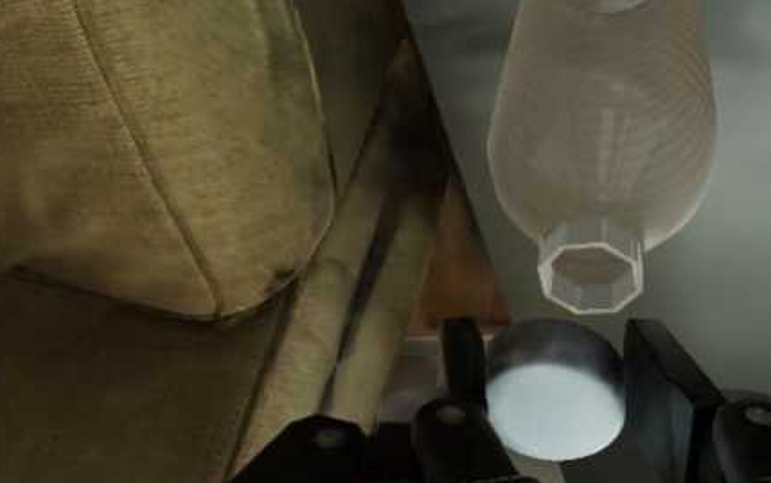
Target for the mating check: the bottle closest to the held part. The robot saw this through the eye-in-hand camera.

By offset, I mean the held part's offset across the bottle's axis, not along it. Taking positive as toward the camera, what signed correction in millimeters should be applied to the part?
+2.0 mm
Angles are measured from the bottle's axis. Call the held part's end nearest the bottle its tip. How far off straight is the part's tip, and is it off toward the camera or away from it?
7°, away from the camera
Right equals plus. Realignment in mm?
7.0 mm
